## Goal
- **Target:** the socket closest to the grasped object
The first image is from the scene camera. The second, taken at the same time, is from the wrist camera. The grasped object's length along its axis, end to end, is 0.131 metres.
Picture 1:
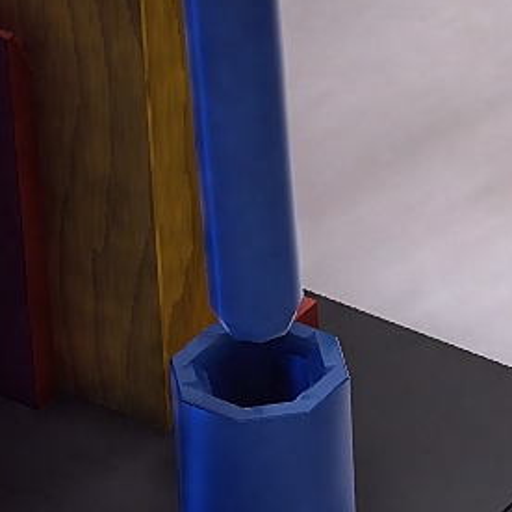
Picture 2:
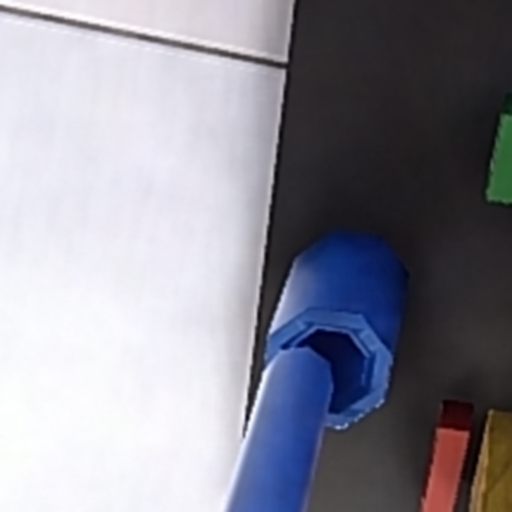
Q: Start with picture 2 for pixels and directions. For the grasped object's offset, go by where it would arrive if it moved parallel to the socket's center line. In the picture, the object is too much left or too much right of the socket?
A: Too much left
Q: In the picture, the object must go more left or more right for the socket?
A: More right
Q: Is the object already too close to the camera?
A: Yes
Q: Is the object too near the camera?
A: Yes
